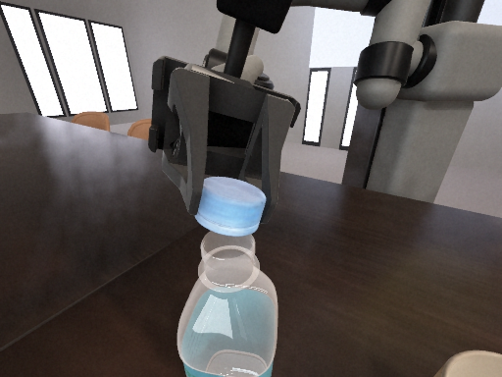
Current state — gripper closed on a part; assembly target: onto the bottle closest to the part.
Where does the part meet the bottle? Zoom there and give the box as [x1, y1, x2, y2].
[160, 150, 270, 260]
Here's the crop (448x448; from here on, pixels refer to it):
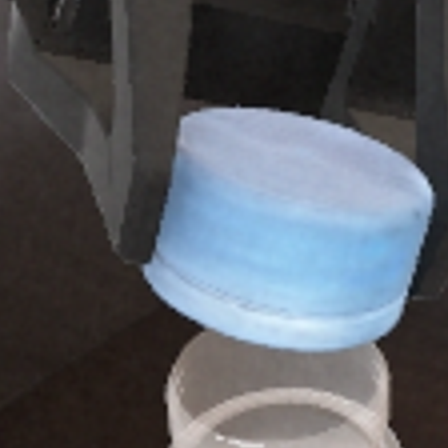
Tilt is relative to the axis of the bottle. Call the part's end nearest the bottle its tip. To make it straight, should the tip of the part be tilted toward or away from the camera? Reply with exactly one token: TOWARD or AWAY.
AWAY
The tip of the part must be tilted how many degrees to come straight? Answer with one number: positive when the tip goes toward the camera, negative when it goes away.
-5°
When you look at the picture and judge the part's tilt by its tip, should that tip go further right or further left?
The tip should go further right.
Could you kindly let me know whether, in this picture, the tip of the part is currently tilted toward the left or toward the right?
The tip is tilted toward the left.
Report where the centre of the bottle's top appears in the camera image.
[278, 371]
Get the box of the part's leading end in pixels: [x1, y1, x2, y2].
[139, 217, 400, 353]
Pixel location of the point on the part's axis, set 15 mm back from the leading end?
[303, 159]
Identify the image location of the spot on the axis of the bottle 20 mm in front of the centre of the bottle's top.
[272, 228]
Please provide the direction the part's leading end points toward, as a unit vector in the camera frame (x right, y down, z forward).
[-0.26, 0.91, 0.31]
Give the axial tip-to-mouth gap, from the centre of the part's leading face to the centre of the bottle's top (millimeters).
13.2 mm
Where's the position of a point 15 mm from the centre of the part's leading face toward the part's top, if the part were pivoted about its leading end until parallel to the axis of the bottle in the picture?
[268, 160]
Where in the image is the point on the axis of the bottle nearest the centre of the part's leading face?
[274, 280]
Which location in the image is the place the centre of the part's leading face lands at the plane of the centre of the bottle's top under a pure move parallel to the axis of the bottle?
[277, 368]
